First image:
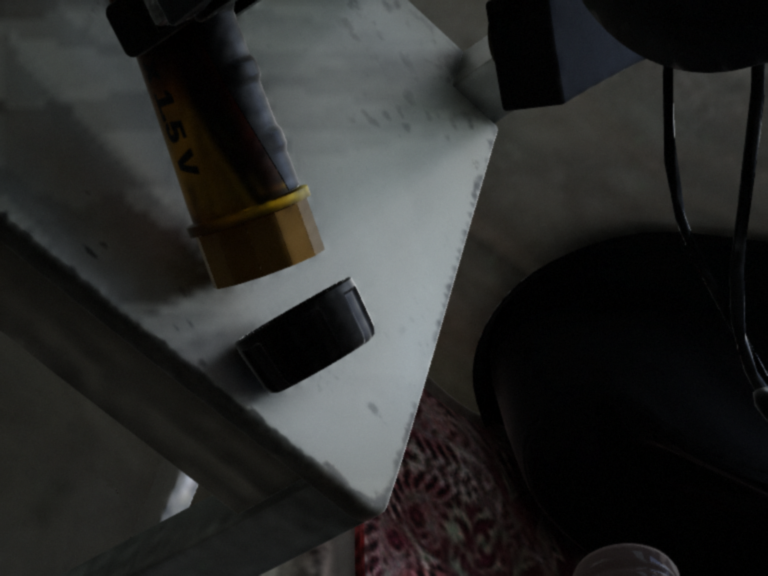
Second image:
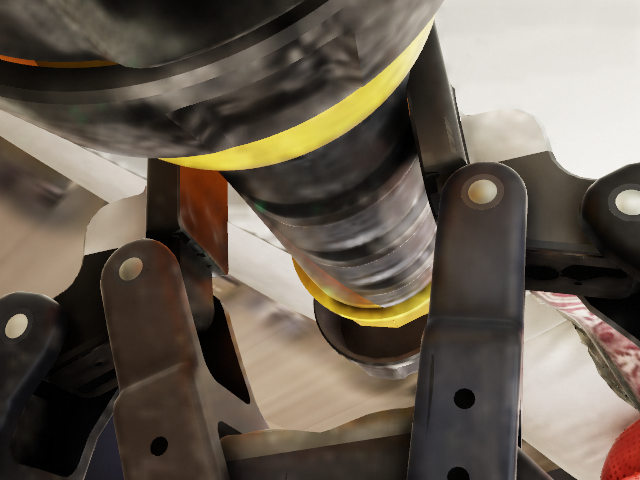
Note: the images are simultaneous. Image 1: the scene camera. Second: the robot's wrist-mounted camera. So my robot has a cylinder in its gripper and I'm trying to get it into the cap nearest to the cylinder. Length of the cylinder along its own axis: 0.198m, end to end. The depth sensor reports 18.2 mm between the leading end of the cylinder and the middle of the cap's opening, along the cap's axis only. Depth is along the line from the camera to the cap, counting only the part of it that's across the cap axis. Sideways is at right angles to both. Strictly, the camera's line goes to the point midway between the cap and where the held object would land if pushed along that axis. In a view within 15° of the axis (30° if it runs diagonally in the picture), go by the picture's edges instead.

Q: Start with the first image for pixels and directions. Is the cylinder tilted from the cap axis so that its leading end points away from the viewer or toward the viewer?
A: away

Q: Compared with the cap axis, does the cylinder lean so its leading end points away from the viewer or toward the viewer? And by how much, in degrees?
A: 6° away

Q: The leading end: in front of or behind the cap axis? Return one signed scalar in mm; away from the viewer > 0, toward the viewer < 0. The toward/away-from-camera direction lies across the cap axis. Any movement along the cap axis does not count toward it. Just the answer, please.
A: 6

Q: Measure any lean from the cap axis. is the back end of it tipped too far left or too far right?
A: right

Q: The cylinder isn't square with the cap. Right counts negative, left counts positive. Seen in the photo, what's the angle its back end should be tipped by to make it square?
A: 10°
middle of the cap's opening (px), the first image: (292, 309)
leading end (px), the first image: (269, 268)
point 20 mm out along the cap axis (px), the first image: (266, 264)
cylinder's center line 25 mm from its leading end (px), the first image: (247, 208)
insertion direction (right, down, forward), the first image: [0.50, 0.87, 0.03]
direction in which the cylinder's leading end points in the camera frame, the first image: [0.33, 0.93, 0.12]
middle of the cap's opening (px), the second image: (384, 293)
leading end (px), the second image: (384, 259)
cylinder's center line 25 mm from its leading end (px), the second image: (372, 236)
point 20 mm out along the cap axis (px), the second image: (371, 268)
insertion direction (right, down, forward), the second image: [0.28, 0.47, 0.84]
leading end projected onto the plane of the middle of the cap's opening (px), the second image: (395, 282)
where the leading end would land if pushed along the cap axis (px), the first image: (292, 309)
